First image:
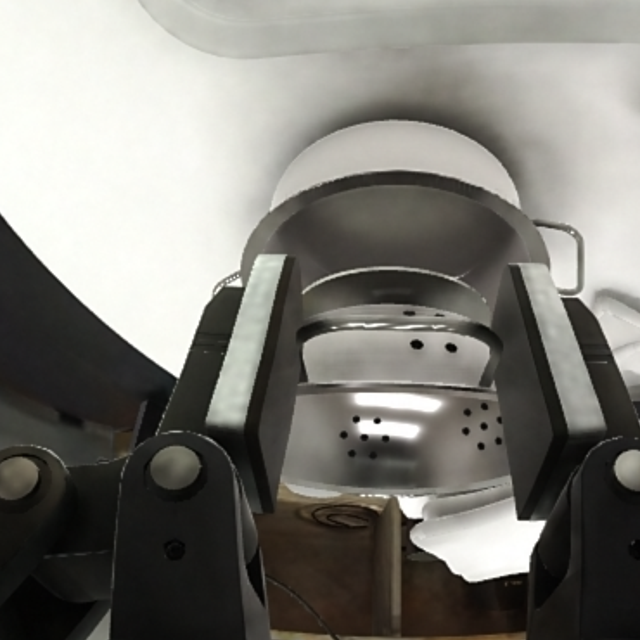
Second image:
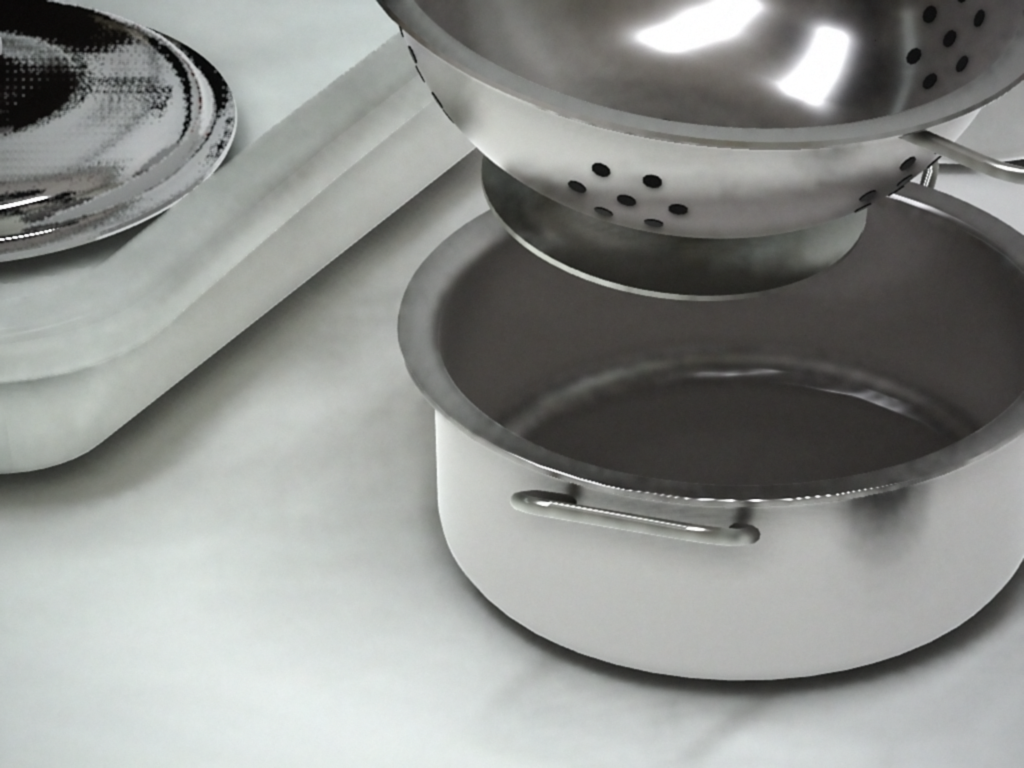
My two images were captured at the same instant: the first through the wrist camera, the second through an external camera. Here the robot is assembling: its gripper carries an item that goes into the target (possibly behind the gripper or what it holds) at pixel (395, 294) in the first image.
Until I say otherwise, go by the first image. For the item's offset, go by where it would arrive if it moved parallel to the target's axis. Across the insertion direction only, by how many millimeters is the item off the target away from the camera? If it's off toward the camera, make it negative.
-10 mm
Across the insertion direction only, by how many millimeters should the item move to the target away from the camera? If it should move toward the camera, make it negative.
+10 mm
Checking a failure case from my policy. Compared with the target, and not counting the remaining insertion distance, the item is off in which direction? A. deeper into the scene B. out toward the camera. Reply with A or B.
B
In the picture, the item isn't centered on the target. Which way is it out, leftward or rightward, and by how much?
Leftward, 1 mm
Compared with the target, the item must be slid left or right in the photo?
Right
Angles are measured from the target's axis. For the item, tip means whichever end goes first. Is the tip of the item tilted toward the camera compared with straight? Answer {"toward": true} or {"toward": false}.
{"toward": true}
